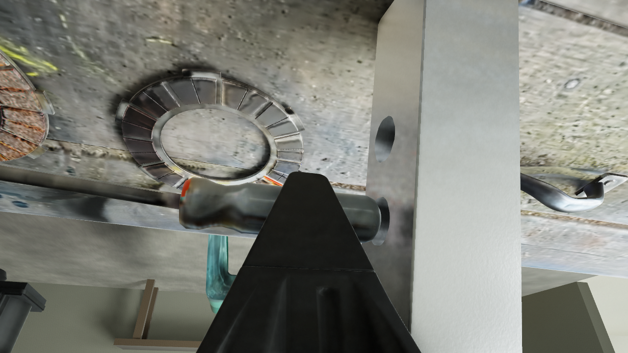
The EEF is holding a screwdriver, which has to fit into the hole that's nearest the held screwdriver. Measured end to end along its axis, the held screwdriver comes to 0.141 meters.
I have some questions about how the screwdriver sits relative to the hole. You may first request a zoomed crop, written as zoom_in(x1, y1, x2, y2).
zoom_in(200, 60, 460, 320)
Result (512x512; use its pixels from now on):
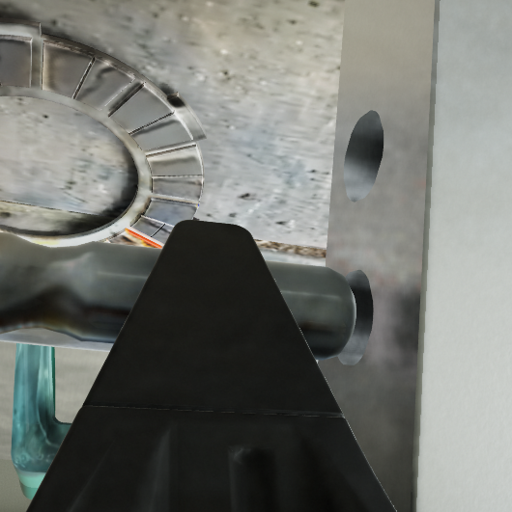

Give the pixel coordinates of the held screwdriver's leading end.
[345, 317]

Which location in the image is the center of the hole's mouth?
[351, 317]

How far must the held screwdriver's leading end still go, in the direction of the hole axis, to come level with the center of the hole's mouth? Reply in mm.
2.7 mm

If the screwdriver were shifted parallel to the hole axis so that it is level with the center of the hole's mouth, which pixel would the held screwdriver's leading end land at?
[361, 319]

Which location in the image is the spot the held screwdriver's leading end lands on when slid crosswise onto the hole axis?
[336, 315]

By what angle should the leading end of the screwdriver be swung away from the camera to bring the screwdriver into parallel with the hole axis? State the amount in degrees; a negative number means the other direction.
2

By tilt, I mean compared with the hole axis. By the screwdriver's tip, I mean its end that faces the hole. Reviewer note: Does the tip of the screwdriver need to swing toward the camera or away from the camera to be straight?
The tip needs to swing 2° away from the camera.

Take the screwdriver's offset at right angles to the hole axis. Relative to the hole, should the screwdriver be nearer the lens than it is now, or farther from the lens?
Farther

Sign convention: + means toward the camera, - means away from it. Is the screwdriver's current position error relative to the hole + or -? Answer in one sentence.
The error is +.
